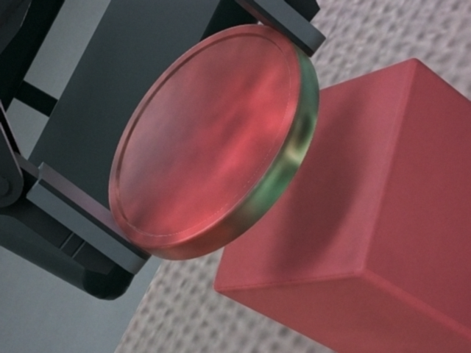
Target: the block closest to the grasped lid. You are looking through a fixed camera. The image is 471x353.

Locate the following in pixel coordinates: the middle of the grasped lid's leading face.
[218, 146]

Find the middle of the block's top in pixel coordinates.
[306, 178]

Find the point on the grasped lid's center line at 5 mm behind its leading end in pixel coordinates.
[206, 137]

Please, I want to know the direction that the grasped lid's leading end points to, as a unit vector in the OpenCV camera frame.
[0.65, 0.47, 0.60]

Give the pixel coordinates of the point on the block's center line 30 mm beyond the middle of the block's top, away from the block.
[232, 133]

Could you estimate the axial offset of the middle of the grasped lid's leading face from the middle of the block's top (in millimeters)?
39.1 mm

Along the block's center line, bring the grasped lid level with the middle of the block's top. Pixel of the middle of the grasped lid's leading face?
[318, 206]

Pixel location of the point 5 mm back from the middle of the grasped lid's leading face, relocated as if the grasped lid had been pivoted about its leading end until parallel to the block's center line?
[204, 137]

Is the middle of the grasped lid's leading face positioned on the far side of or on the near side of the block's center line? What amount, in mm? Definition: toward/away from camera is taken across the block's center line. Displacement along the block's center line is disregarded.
Near side, 14.2 mm

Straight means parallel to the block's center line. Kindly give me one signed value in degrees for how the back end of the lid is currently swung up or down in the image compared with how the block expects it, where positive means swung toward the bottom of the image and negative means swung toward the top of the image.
-5°

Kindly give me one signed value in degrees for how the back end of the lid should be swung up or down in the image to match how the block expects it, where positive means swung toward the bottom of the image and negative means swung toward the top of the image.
+5°

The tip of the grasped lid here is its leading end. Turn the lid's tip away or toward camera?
toward

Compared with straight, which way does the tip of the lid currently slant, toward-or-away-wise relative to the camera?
Away from the camera
